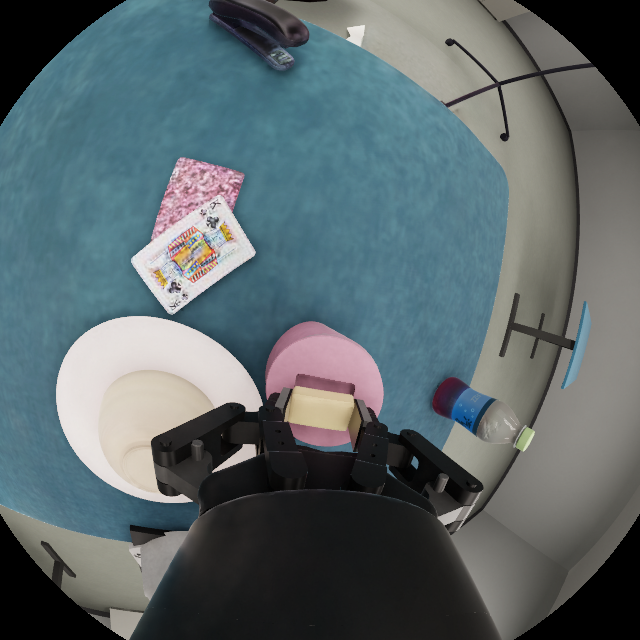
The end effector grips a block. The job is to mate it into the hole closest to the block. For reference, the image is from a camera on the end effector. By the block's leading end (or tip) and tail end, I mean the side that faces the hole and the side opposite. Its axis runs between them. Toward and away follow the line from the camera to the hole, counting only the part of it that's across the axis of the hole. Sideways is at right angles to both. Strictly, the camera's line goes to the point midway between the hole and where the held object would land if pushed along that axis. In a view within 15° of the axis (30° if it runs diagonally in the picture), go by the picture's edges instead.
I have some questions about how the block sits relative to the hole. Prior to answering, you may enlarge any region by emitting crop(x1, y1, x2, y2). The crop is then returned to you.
crop(270, 320, 400, 450)
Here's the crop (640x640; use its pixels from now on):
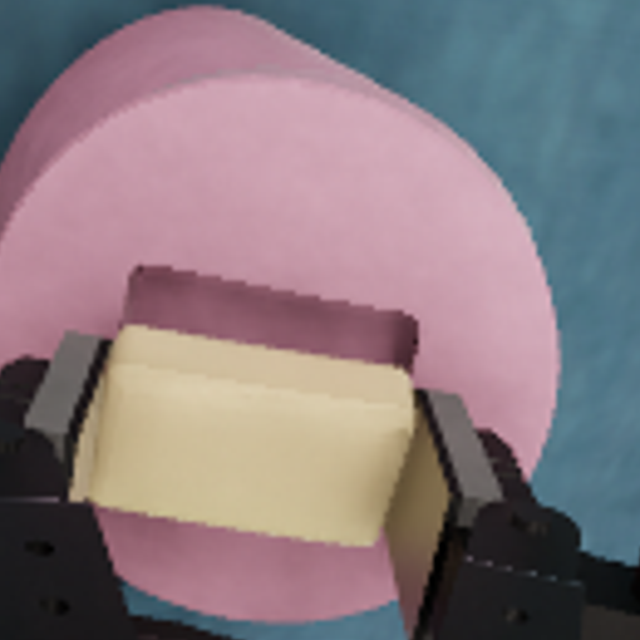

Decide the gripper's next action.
Tilt the block's tail end 9.6 deg left and 8.9 deg towards the camera, pivoting on its leading end. Shift the block 0.0011 m left and 0.0028 m towards the camera. Then push it straight in.

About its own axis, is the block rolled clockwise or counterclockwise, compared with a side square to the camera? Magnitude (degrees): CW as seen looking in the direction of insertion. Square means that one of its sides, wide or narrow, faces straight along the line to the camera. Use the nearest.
clockwise, 6.1 deg

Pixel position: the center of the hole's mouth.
(259, 370)

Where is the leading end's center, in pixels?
(251, 409)

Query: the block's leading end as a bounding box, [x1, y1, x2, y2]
[99, 316, 410, 492]

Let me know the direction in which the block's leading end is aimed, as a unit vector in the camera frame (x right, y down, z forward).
[0.04, -0.25, 0.97]

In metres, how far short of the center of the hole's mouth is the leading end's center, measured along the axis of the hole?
0.0090 m

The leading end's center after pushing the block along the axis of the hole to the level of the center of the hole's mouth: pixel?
(259, 388)

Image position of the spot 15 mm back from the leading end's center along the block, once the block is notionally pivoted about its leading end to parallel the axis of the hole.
(235, 448)
